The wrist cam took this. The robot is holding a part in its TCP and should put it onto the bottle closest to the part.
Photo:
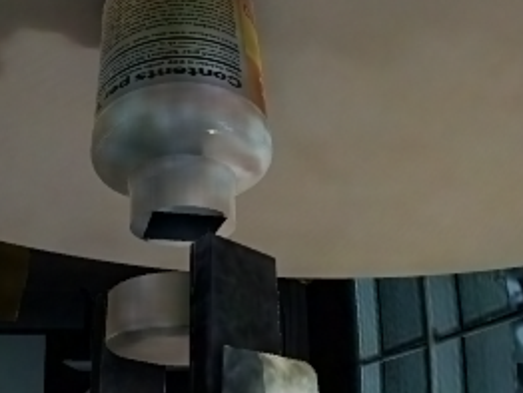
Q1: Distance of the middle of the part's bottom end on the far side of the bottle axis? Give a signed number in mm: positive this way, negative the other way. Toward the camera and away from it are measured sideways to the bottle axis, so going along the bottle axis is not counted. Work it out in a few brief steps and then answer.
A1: Leading end at (183, 301), bottle at (182, 228)
Gap along the axis ≈ 23.8 mm
Pushed straight on, it lands at (181, 218)
Its miss has a component of 10.0 px toward the camera
Scale that way ≈ 1.36 px/mm
Offset = 10.0 / 1.36 = 7.4 mm
Final answer: -7.4

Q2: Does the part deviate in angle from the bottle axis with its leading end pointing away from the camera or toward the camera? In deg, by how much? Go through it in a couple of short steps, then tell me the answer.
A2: If it were straight, the part would be seen about 76° from end-on
It's seen about 70° from end-on
Its tail end leans 76 - 70 = 6° toward the camera, so its leading end points away from the camera
Final answer: away, 6°
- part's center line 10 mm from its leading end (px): (182, 338)
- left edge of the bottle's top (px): (129, 229)
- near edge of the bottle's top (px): (182, 205)
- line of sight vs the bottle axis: 68°
